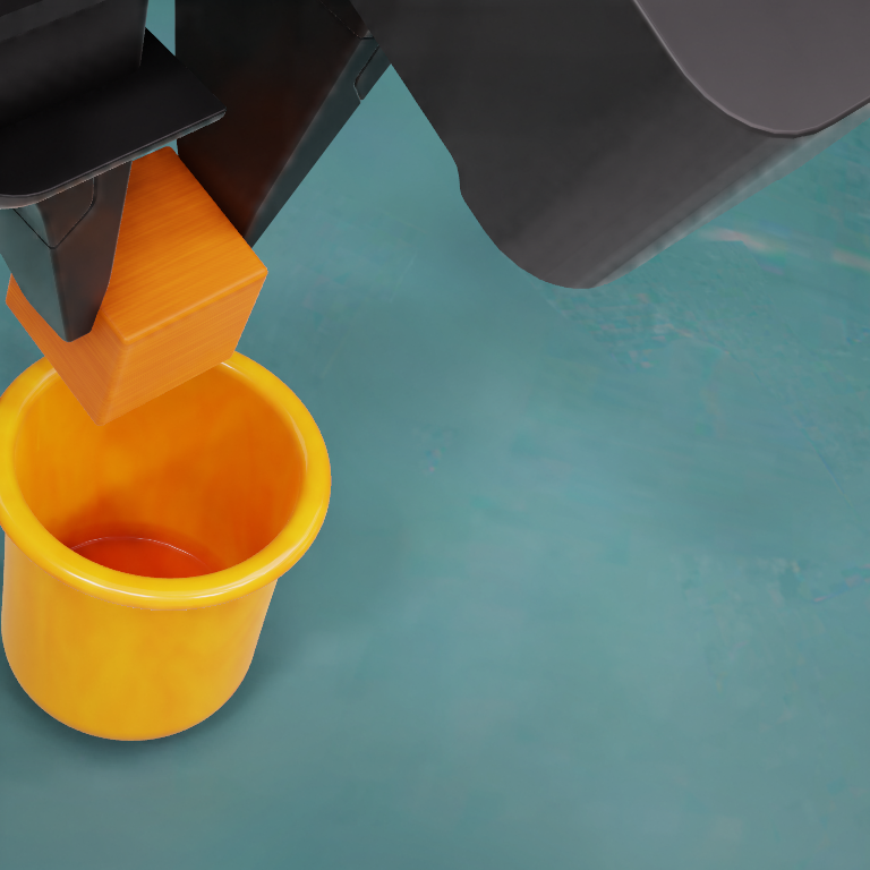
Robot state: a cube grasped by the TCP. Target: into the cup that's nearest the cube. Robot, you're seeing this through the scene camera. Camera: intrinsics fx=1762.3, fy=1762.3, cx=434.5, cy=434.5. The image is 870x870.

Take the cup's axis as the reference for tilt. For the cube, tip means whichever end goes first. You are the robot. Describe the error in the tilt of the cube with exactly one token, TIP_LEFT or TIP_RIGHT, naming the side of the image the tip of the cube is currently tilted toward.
TIP_LEFT

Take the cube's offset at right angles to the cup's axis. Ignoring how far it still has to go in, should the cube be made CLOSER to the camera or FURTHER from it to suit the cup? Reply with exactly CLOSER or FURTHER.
FURTHER

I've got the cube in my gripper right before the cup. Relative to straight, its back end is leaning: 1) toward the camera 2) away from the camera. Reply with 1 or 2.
1

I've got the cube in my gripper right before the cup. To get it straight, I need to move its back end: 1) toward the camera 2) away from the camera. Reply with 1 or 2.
2

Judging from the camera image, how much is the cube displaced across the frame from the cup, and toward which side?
9.7 mm toward the left
